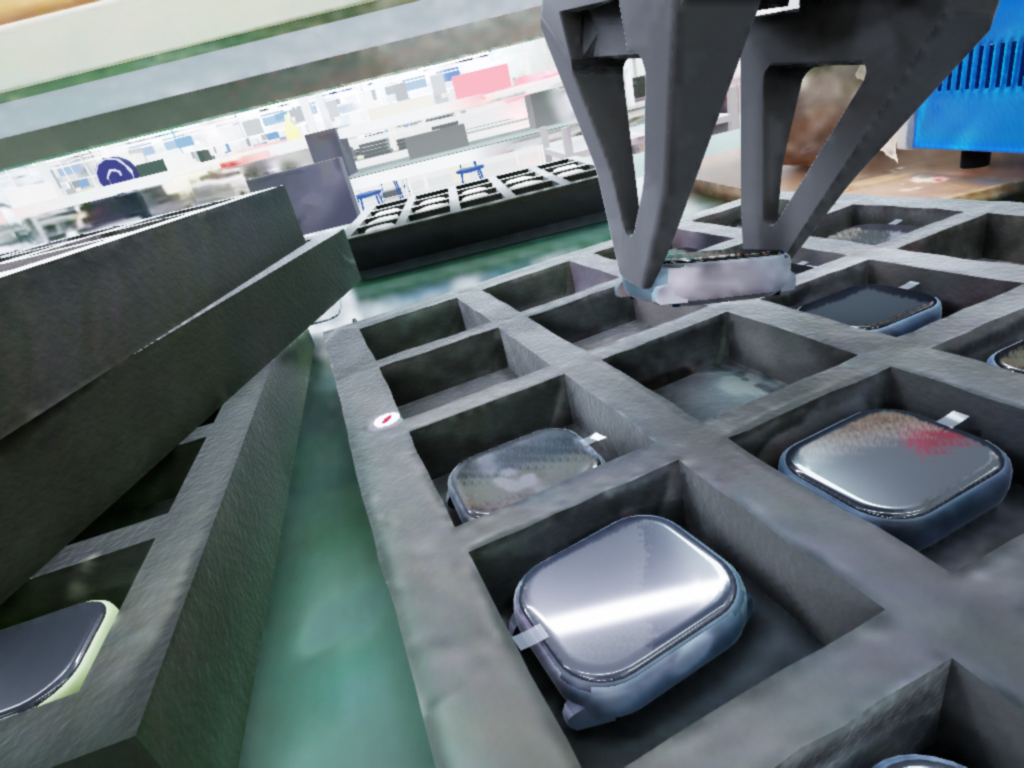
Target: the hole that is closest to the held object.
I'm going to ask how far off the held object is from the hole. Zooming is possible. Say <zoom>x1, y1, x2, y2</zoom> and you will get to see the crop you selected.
<zoom>550, 170, 980, 600</zoom>
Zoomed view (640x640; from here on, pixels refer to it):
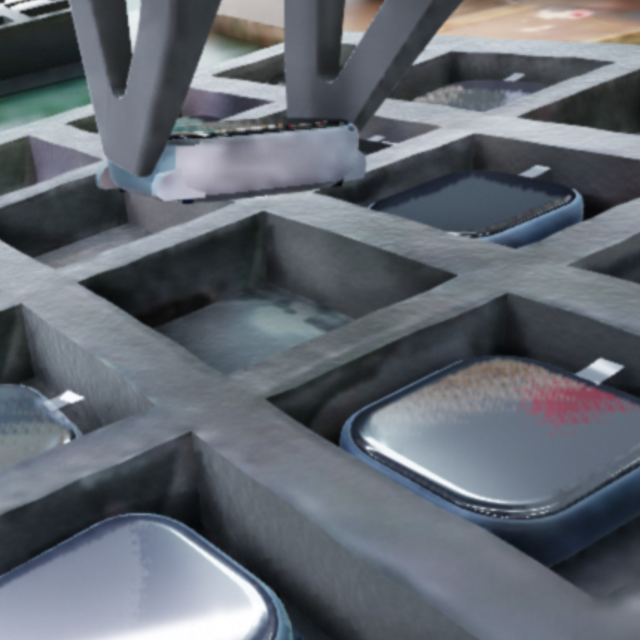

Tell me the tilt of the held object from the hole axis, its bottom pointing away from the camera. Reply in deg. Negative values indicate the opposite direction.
-13

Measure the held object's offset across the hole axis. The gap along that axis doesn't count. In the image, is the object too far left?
Yes

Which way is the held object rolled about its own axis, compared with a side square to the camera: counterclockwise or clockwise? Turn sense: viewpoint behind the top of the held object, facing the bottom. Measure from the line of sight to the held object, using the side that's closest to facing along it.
counterclockwise

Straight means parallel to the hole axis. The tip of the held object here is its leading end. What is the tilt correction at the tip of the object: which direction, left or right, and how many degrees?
Right, 5°

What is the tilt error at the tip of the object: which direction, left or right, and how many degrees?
Left, 5°

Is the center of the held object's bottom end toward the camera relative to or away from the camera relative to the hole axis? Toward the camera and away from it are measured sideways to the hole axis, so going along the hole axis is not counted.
toward

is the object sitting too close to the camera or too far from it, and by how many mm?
too close to the camera, 2.8 mm
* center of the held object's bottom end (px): (226, 192)
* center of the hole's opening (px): (248, 279)
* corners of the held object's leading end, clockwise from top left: (110, 195), (257, 178), (355, 190), (186, 210)
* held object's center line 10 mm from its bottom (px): (226, 145)
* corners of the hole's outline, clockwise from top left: (73, 282), (264, 210), (463, 276), (226, 377)
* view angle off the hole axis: 64 degrees
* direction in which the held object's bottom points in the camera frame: [0.07, 0.96, 0.26]
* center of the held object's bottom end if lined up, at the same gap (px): (242, 186)
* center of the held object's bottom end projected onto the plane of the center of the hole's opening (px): (233, 286)
